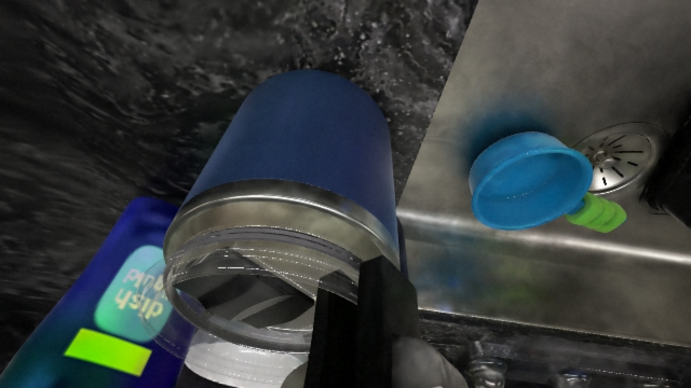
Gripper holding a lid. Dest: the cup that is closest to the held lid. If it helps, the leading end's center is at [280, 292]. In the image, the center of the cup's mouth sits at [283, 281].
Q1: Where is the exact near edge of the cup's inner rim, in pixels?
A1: [299, 206]
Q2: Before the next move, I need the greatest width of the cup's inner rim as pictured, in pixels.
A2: 223 px
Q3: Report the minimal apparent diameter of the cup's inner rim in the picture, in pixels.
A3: 122 px
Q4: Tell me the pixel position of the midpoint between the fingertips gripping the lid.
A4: [367, 282]
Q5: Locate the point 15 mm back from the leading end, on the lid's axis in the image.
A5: [271, 330]
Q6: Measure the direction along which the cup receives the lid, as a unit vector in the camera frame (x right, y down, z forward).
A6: [0.05, -0.67, 0.74]
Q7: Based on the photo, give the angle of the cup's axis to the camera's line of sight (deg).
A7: 58°
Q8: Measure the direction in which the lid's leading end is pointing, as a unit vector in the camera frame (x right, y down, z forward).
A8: [0.05, -0.67, 0.74]
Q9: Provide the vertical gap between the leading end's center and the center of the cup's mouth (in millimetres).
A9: 3 mm
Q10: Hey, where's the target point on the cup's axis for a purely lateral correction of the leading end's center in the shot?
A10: [281, 287]
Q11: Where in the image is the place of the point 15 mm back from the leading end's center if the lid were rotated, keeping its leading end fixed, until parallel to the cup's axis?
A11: [271, 330]
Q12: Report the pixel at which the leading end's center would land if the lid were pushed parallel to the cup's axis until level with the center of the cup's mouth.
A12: [281, 285]
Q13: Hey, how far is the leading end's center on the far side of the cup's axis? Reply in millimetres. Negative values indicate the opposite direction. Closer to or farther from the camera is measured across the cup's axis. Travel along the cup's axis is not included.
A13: +4
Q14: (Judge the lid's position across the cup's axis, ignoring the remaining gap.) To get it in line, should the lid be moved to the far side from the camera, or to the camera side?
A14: To the camera side, 4 mm.
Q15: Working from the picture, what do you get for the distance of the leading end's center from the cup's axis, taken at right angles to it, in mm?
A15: 4 mm
